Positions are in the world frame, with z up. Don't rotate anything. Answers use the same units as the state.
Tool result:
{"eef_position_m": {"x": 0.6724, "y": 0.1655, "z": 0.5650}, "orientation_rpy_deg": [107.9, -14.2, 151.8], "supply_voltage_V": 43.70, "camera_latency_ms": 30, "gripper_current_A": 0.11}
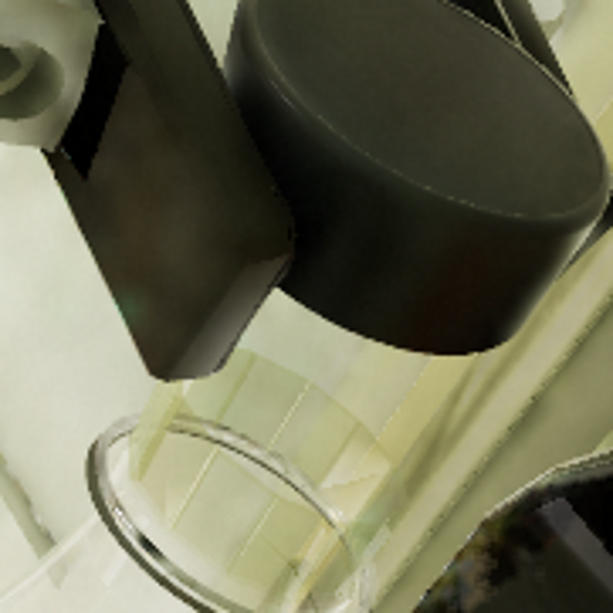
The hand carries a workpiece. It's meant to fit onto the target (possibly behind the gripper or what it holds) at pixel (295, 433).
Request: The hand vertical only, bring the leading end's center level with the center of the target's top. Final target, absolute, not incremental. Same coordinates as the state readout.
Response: {"x": 0.6724, "y": 0.1655, "z": 0.5427}
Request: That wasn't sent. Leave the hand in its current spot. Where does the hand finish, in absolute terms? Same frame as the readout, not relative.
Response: {"x": 0.6724, "y": 0.1655, "z": 0.5650}
